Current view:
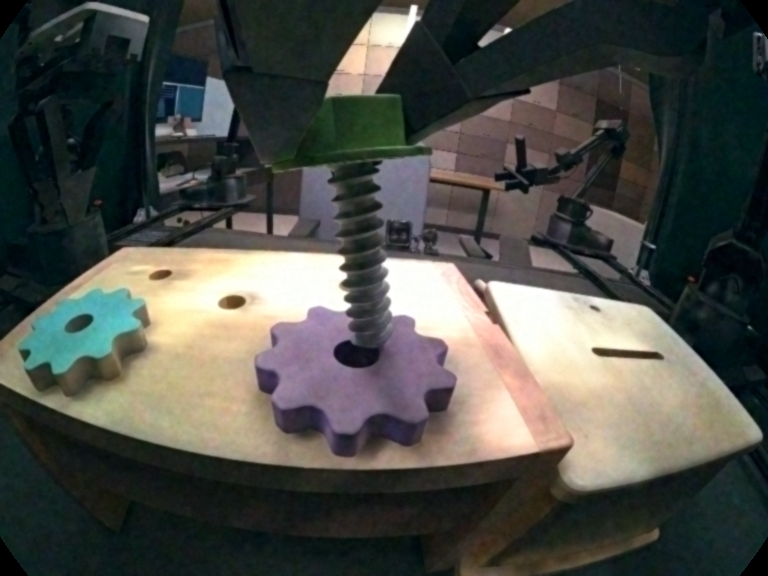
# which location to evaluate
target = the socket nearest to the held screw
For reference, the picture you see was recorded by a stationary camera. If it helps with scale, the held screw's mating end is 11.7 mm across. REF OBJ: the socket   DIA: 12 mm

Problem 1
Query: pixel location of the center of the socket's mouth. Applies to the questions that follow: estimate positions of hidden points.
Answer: (356, 352)
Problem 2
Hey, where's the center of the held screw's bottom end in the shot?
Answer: (370, 340)
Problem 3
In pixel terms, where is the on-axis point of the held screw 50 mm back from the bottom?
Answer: (347, 143)
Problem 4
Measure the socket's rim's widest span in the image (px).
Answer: 46 px
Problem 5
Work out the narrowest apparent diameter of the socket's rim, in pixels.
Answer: 28 px
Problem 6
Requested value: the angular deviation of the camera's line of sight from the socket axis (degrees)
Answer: 52°
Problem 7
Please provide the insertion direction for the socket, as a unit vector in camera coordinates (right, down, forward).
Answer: [-0.11, 0.89, 0.43]
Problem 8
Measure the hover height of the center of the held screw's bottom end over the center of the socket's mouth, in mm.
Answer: 1.8 mm
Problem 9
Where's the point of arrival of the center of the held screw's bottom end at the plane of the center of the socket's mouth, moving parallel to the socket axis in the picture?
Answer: (369, 345)
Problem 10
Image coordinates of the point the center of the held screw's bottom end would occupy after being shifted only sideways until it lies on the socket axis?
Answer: (356, 347)
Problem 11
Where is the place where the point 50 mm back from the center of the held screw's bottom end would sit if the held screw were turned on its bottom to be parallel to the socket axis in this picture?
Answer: (391, 142)
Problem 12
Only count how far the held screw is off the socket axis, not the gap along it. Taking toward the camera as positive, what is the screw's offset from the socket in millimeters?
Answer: -3.6 mm
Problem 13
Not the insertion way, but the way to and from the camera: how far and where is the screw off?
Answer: 3.6 mm too far from the camera
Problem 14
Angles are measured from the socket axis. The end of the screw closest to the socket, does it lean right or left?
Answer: It leans right.
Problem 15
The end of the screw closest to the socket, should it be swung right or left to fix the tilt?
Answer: It should be swung left.
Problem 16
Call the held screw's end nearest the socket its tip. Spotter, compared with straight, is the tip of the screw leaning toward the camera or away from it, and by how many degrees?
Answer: Toward the camera, 3°
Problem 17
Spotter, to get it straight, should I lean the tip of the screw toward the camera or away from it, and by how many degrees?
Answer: Away from the camera, 3°
